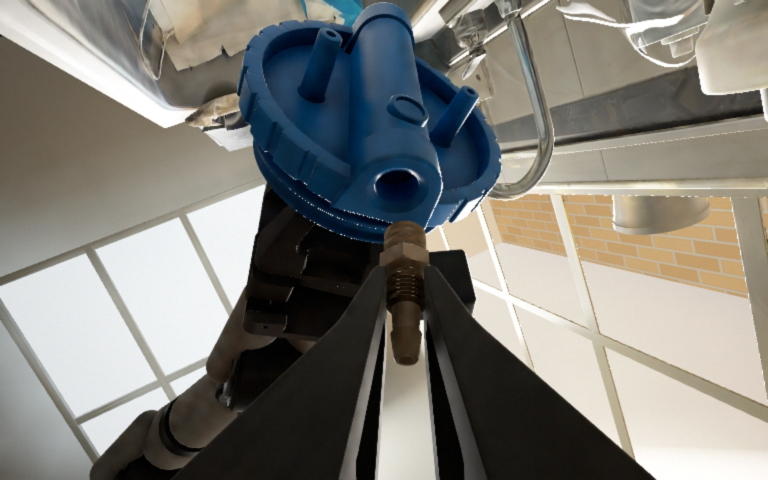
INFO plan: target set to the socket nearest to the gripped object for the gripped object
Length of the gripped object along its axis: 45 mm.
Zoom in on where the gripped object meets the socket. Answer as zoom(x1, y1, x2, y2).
zoom(260, 140, 520, 400)
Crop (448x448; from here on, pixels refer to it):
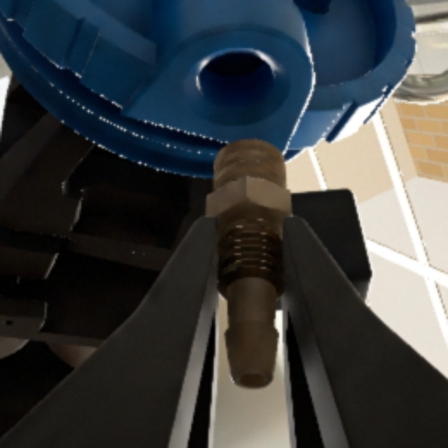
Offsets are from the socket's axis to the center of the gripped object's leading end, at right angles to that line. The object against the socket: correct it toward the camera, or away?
toward the camera
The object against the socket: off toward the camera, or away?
away
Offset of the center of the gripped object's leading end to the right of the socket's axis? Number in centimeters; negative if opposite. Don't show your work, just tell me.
0.1
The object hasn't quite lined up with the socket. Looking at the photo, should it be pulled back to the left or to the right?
It should be pulled back to the left.
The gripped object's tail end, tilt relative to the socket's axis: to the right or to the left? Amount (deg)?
3.6° left
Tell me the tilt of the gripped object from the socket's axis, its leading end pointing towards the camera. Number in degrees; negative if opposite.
-6.1
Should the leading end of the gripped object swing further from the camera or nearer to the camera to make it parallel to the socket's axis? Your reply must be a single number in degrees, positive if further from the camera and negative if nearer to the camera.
-6.1
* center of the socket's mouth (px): (236, 88)
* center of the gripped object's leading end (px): (249, 163)
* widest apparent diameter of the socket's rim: 97 px
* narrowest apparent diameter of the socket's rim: 70 px
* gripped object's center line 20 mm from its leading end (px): (250, 246)
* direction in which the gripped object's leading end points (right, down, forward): [0.03, -0.70, 0.71]
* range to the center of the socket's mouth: 12.6 cm
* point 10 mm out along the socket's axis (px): (240, 129)
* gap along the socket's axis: 0.6 cm
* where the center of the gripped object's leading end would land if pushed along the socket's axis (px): (247, 138)
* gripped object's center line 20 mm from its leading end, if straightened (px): (258, 253)
